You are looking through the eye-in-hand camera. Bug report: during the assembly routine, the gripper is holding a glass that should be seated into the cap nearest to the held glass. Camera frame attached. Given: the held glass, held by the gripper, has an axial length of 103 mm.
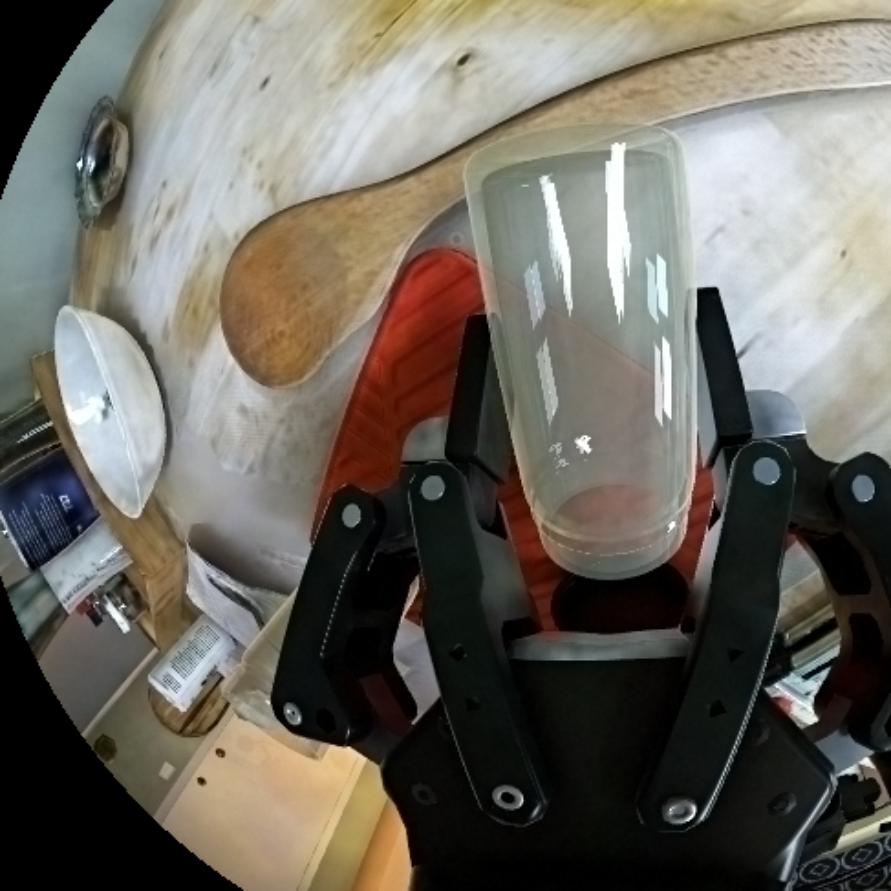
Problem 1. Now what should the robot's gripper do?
Swing the glass's rear end 6.7° farther from the camera, pivoting on its leading end. Move the glass 3 mm farther from the camera. Then guide it straight in.
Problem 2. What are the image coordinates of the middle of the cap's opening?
[620, 597]
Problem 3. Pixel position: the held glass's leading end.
[613, 523]
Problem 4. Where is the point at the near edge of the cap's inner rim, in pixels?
[625, 649]
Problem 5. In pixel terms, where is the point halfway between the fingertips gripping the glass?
[594, 316]
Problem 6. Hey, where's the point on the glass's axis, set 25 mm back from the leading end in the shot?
[607, 456]
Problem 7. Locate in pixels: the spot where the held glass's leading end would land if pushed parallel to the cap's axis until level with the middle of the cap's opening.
[622, 604]
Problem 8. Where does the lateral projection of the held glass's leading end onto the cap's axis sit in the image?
[610, 517]
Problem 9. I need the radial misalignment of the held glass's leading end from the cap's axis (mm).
3
